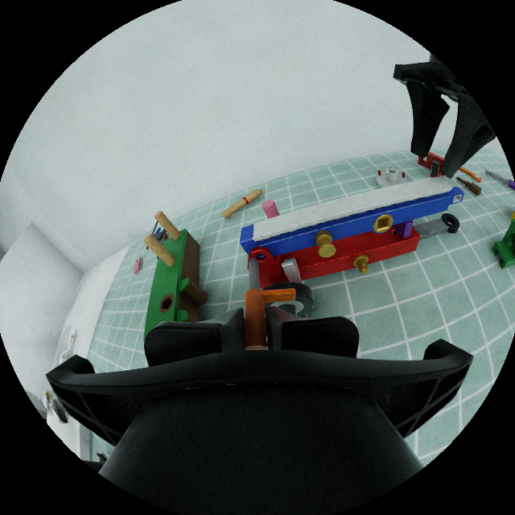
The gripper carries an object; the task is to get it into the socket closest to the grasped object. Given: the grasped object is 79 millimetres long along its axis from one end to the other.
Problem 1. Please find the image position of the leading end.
[253, 259]
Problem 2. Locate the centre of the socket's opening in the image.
[260, 258]
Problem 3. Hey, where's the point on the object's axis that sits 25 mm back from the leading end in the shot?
[254, 281]
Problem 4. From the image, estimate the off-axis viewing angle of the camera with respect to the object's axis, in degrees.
42
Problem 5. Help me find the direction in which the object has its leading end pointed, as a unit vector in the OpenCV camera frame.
[-0.03, -0.66, 0.75]
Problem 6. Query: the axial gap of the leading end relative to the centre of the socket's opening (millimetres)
1.5
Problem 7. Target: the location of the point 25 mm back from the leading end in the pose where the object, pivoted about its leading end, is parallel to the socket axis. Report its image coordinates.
[252, 284]
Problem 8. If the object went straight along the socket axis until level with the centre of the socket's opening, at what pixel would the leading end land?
[253, 258]
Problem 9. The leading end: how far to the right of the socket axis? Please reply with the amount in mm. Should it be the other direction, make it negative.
-5.9
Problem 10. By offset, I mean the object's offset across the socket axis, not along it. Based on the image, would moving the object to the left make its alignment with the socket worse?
Yes
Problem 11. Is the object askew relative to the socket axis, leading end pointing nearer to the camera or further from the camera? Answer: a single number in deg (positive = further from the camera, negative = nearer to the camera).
+8
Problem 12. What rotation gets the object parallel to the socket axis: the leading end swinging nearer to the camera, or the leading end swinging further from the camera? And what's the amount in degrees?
8 degrees nearer
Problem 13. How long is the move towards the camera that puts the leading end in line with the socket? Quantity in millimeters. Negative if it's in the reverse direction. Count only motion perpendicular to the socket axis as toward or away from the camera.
+0.3
